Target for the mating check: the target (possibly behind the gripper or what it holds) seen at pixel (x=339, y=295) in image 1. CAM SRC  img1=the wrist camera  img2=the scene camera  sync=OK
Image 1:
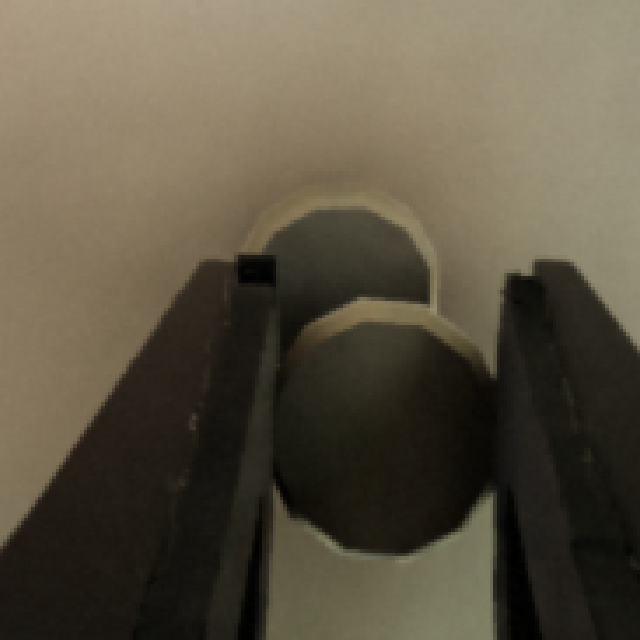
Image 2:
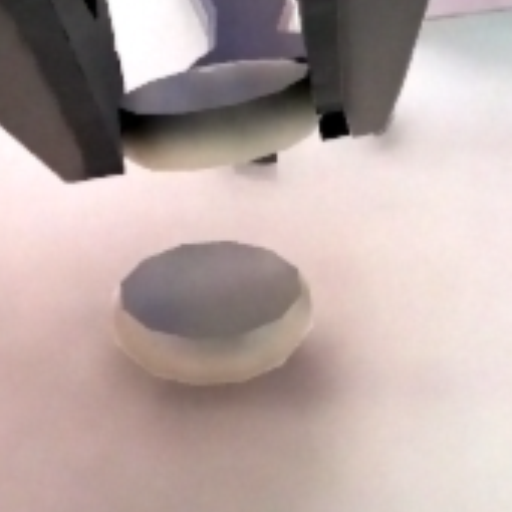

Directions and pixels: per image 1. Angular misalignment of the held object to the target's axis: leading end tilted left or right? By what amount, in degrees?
Right, 3°

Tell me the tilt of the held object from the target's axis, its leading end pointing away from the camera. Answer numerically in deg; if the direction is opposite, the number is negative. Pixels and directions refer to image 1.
16

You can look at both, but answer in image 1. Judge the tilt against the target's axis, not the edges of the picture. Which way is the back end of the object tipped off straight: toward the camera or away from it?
The back end is tipped toward the camera.

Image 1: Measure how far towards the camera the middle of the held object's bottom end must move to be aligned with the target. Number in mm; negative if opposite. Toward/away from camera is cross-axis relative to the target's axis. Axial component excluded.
2.1
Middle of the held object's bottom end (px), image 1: (383, 416)
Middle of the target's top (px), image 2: (211, 288)
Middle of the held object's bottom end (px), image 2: (223, 142)
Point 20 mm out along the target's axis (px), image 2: (196, 64)
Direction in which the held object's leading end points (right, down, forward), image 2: [0.16, 0.94, 0.30]
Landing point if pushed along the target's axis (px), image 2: (233, 298)
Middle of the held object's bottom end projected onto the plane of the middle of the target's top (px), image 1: (360, 317)
